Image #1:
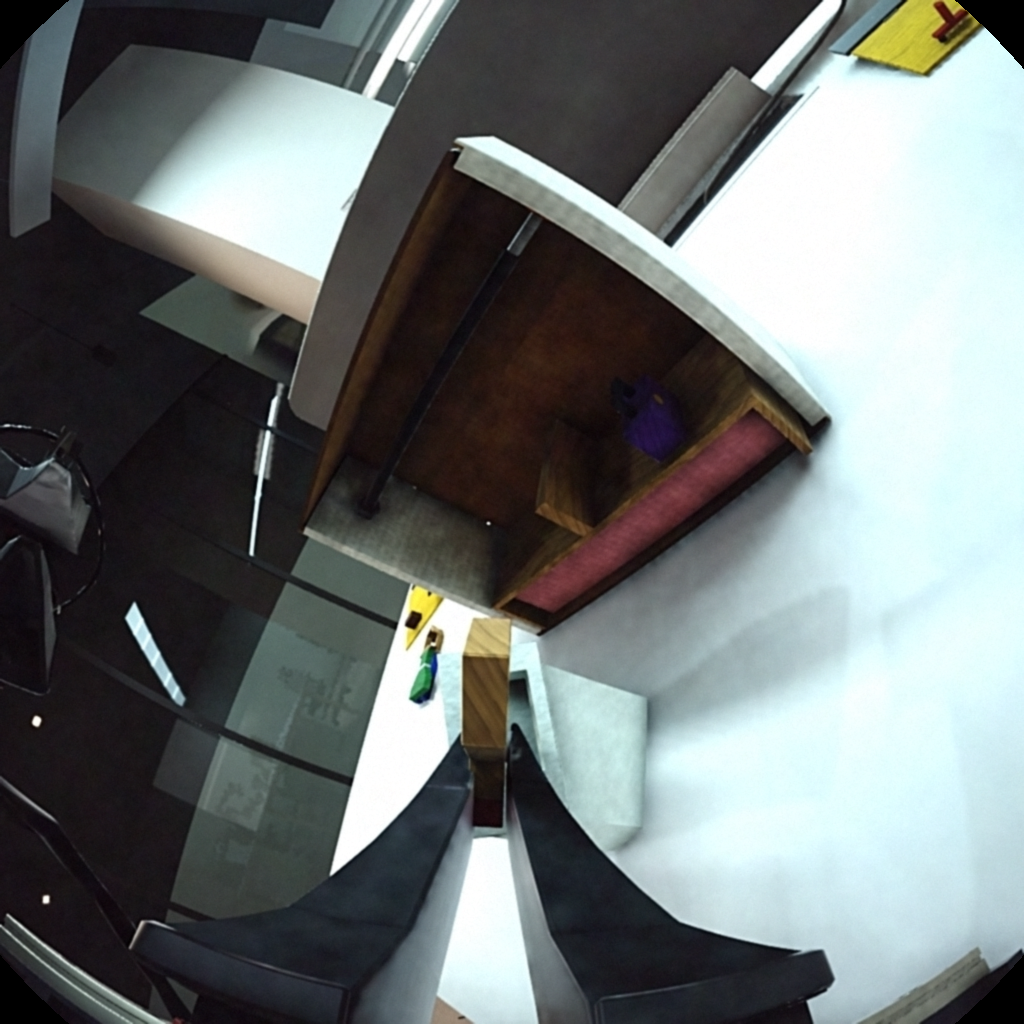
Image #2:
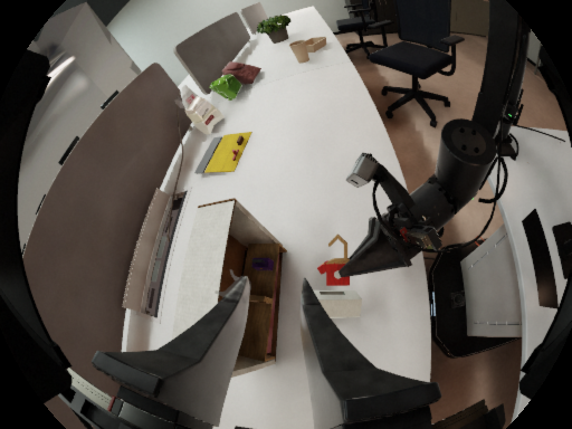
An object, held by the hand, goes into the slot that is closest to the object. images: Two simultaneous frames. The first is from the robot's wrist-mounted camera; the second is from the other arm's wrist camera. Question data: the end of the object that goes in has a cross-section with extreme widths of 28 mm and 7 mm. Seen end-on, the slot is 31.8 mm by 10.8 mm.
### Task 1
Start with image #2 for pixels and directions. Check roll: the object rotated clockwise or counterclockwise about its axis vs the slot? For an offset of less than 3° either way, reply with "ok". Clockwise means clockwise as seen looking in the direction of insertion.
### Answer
clockwise
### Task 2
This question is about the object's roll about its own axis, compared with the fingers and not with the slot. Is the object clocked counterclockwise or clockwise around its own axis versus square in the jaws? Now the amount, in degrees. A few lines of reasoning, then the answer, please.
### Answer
Across its leading end, its midline runs from (326, 284) to (349, 284)
Square in the fingers, that would run from (326, 285) to (349, 284)
So it's rolled about 1° clockwise
Final answer: clockwise, 1°
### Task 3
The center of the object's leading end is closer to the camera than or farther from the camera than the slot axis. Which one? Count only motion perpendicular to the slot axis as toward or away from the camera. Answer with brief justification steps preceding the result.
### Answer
Leading end at (337, 284), slot at (332, 293)
Gap along the axis ≈ 13.8 mm
Pushed straight in, it lands at (336, 295)
Its miss has a component of 1.9 px closer to the camera
Scale that way ≈ 0.28 px/mm
Offset = 1.9 / 0.28 = 6.8 mm
Final answer: closer
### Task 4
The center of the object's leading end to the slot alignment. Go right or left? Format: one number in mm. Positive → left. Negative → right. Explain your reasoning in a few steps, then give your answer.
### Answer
Leading end at (337, 284), slot at (332, 293)
Gap along the axis ≈ 13.8 mm
Pushed straight in, it lands at (336, 295)
Its miss has a component of 4.8 px right
Scale that way ≈ 0.8 px/mm
Offset = 4.8 / 0.8 = 6.0 mm
Final answer: 6.0
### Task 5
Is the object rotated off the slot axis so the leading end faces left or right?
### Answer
right
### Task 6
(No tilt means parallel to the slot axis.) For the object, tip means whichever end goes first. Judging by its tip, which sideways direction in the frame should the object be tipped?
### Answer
Left
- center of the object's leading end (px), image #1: (493, 735)
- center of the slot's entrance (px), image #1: (518, 721)
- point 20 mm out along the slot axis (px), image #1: (520, 711)
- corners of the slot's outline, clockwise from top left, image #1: (492, 674), (526, 668), (545, 769), (508, 776)
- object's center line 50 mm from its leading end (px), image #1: (488, 680)
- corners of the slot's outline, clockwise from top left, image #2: (319, 291), (343, 291), (345, 294), (320, 294)
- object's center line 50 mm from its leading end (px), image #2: (337, 244)
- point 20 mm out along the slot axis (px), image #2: (333, 278)
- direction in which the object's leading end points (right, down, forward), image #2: [0.04, 1.00, -0.01]
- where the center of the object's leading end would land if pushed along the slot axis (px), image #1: (494, 739)
